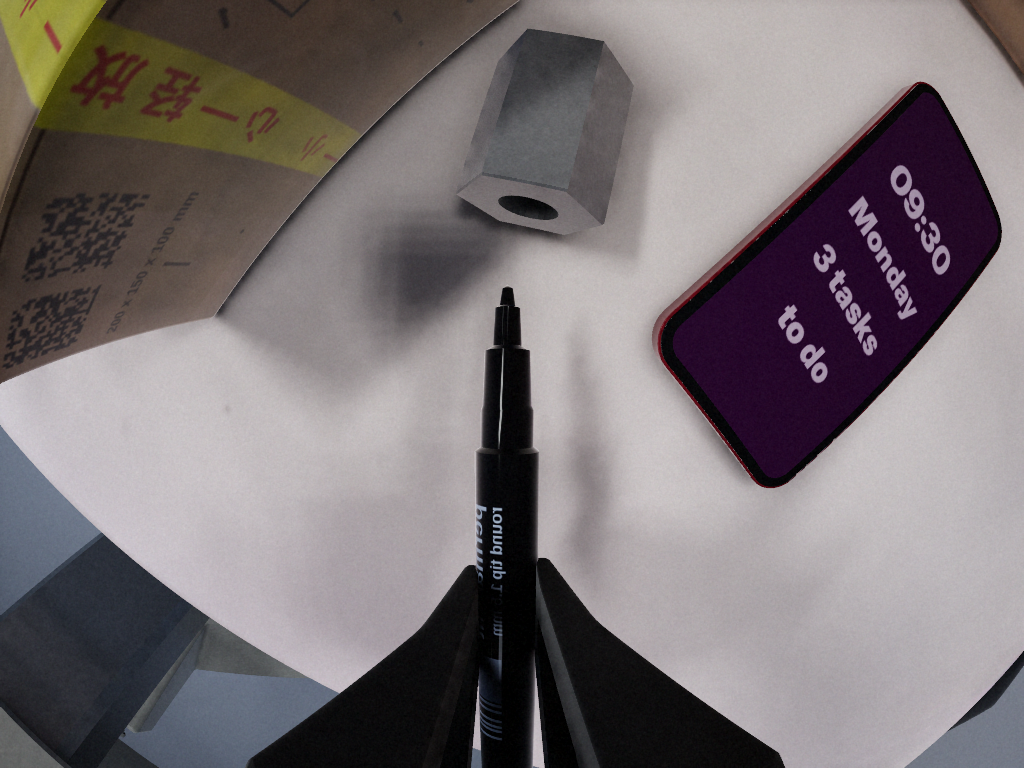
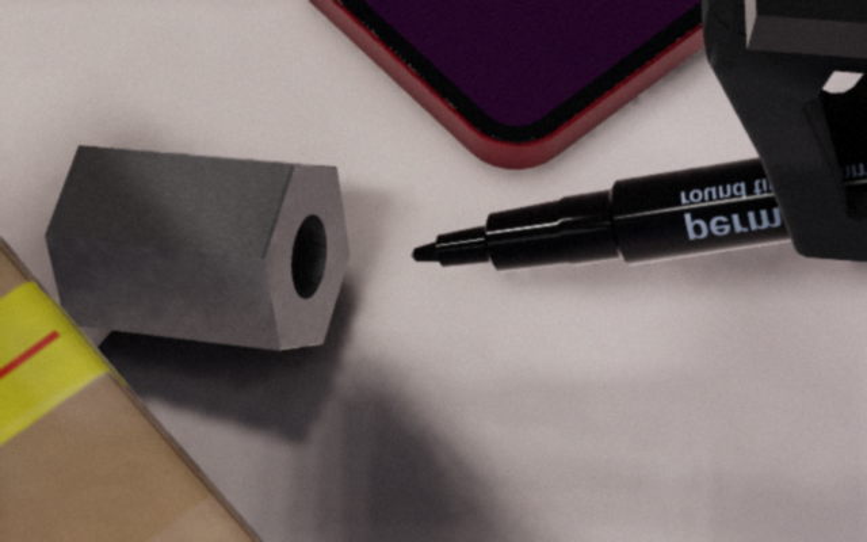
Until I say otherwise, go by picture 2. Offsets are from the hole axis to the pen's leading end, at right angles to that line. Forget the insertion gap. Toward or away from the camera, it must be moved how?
Away from the camera
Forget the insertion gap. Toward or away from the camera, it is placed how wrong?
Too much toward the camera
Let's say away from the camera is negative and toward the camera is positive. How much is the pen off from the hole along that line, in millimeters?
+3.0 mm
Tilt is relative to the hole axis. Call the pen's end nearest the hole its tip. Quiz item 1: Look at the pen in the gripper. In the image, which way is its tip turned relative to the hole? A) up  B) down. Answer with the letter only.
B
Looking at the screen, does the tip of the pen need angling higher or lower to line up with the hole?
Higher
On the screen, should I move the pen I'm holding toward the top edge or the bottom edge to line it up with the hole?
bottom
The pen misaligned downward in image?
No
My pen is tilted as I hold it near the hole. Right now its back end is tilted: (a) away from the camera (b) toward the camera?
a
